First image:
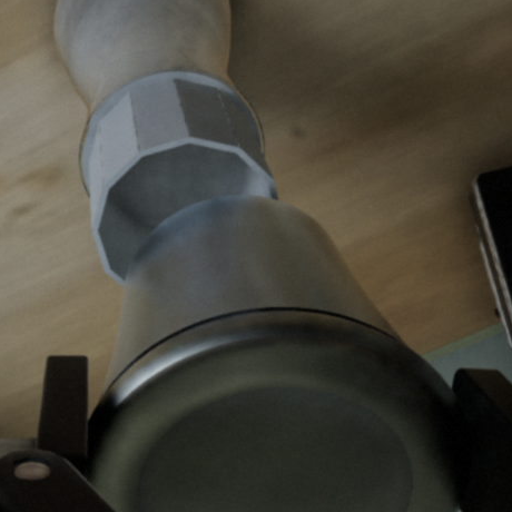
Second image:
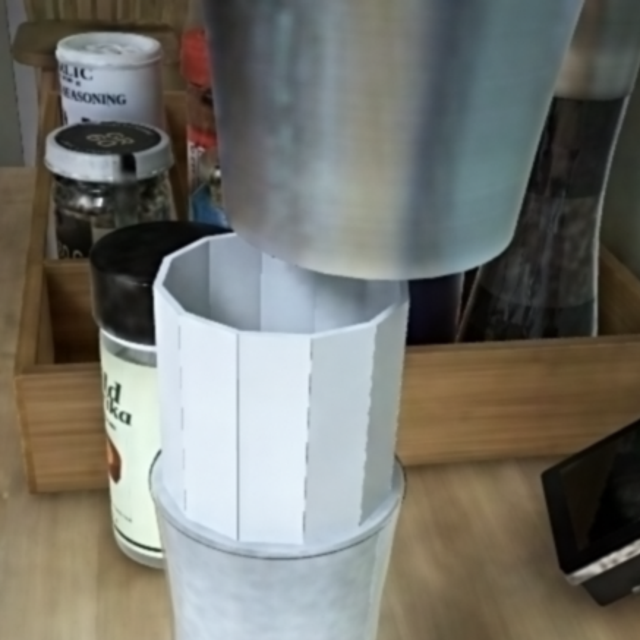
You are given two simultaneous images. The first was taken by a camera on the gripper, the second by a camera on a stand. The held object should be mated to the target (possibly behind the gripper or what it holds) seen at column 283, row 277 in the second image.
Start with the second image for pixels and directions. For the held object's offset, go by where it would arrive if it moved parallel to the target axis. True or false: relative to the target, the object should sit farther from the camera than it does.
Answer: False
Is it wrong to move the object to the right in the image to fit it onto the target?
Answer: Yes
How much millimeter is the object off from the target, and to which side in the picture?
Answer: 13.5 mm to the right
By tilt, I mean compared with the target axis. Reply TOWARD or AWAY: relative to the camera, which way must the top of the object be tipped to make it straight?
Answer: AWAY
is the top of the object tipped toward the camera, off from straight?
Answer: yes
